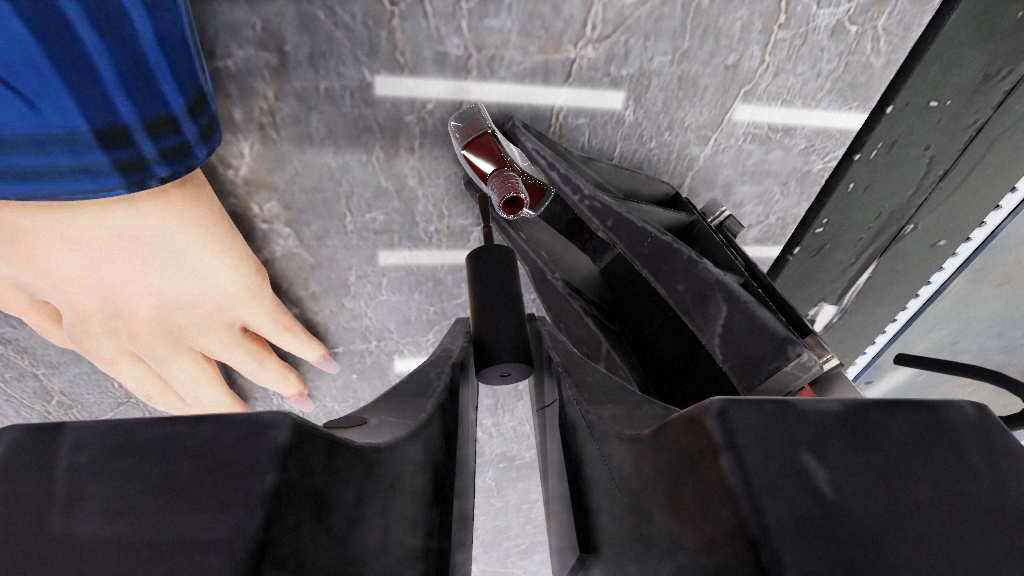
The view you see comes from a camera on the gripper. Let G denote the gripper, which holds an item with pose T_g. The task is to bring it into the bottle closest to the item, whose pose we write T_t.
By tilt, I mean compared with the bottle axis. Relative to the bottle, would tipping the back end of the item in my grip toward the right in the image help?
Yes
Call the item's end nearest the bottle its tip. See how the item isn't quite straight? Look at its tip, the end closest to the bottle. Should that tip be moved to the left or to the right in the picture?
Left
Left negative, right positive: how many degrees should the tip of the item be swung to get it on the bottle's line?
-8.0°
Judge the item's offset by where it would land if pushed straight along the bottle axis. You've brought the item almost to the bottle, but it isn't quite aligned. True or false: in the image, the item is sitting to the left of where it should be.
True
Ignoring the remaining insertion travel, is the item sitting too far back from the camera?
No.
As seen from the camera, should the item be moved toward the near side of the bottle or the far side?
far
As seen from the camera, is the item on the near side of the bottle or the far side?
near
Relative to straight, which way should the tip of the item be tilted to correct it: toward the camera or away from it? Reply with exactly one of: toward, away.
away
